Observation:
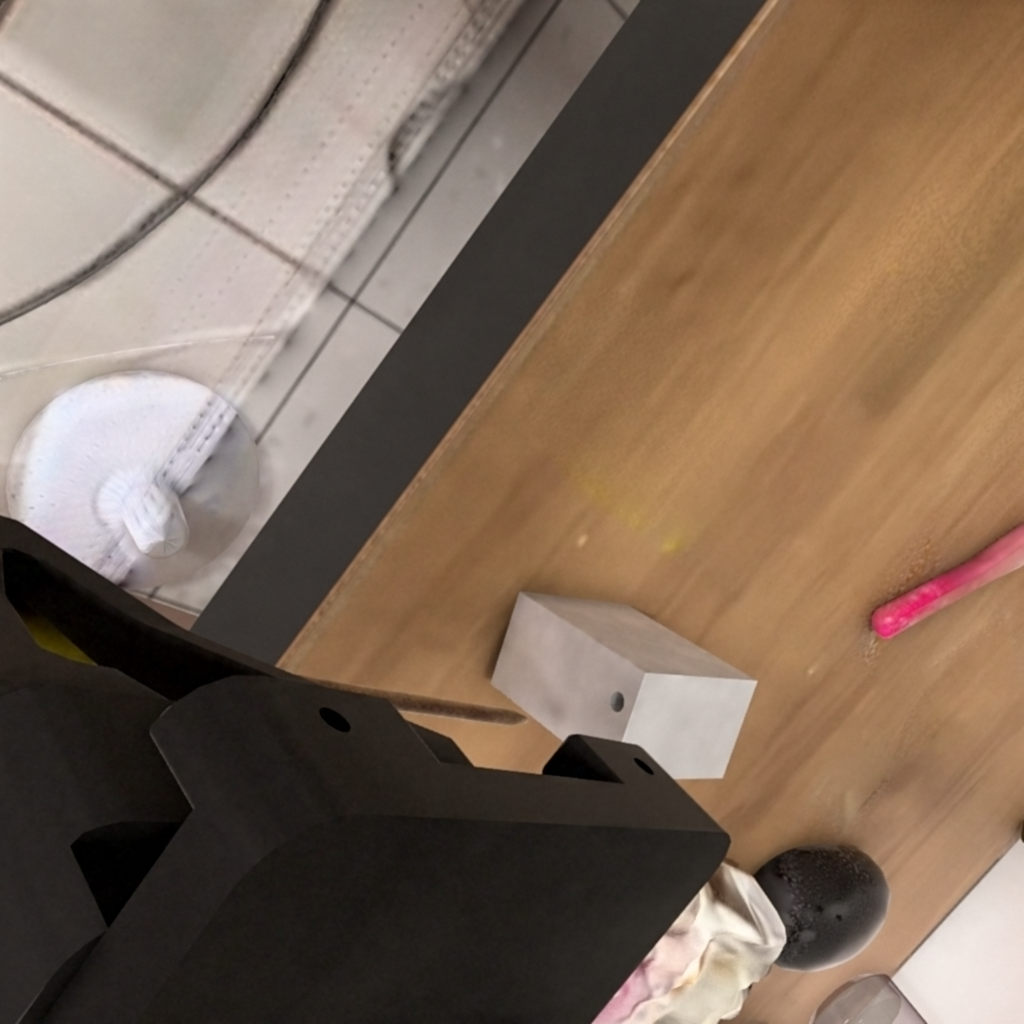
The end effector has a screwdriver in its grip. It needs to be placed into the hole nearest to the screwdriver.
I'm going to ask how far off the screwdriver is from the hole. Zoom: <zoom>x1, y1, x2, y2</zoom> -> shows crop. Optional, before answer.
<zoom>440, 600, 690, 850</zoom>
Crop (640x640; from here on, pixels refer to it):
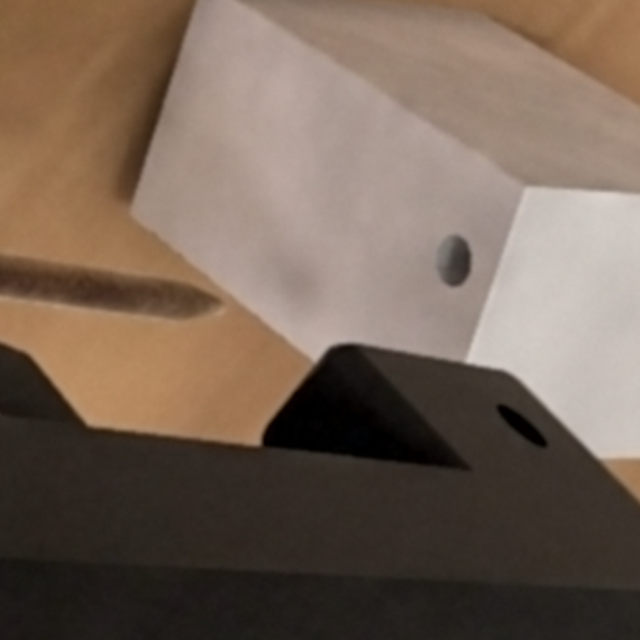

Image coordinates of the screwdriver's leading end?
[219, 306]

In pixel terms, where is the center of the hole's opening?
[454, 260]

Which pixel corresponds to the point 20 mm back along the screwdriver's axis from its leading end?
[112, 289]

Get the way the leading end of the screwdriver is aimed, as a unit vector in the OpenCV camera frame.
[0.52, 0.24, 0.82]

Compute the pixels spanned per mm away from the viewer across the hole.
6.7

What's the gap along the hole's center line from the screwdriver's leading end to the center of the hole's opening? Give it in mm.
24 mm

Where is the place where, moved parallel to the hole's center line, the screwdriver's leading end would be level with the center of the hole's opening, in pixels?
[392, 311]

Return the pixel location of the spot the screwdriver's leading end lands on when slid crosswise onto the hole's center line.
[280, 252]

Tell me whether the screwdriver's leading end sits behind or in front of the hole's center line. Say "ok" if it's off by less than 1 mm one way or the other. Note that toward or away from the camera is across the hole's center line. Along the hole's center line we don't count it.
behind

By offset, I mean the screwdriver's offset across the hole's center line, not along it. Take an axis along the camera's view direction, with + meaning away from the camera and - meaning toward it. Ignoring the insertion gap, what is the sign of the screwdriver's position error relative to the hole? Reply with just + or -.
+

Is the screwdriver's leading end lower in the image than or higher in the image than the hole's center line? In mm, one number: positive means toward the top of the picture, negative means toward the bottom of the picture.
-6

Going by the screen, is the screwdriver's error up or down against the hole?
The error is down on the screen.

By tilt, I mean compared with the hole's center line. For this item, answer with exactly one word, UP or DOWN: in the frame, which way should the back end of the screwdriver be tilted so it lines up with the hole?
DOWN

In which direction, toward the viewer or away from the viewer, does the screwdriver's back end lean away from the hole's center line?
toward

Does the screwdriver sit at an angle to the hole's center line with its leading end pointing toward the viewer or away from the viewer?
away
